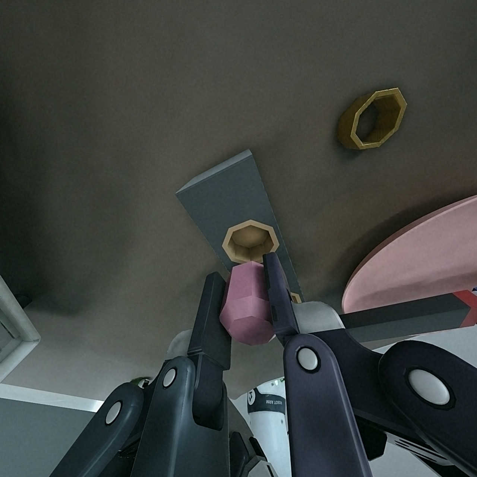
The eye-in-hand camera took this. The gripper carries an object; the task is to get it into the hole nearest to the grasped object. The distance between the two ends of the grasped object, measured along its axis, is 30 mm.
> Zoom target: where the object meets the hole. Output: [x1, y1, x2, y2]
[160, 190, 350, 380]
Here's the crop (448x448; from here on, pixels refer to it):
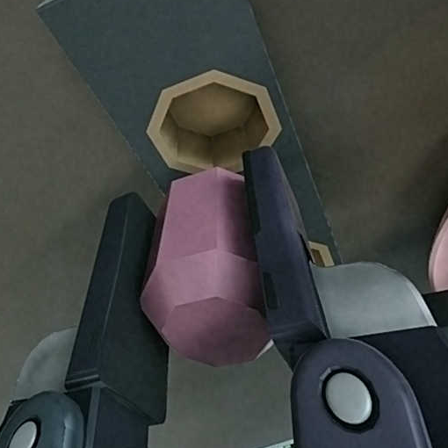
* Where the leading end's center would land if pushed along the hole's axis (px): x=212, y=157
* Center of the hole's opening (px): x=213, y=130
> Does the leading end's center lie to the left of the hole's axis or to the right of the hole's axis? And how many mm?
Left, 0.9 mm
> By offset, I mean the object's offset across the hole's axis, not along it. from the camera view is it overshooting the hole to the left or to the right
to the left
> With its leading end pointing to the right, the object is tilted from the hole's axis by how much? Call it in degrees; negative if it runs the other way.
3
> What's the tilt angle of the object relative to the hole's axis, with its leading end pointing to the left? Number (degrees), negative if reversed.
-3
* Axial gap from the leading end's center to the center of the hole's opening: 22.5 mm
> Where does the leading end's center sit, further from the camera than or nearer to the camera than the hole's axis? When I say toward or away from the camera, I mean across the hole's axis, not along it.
Further
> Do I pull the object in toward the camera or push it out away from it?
Pull it in toward the camera, 10.2 mm.
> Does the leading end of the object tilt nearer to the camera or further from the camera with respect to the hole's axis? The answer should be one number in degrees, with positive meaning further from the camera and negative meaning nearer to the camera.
9
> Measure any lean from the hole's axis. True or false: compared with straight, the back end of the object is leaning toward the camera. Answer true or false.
true
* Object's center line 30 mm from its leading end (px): x=216, y=334
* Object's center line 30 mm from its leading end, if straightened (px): x=226, y=348
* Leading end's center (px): x=216, y=216
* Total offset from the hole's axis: 10.3 mm
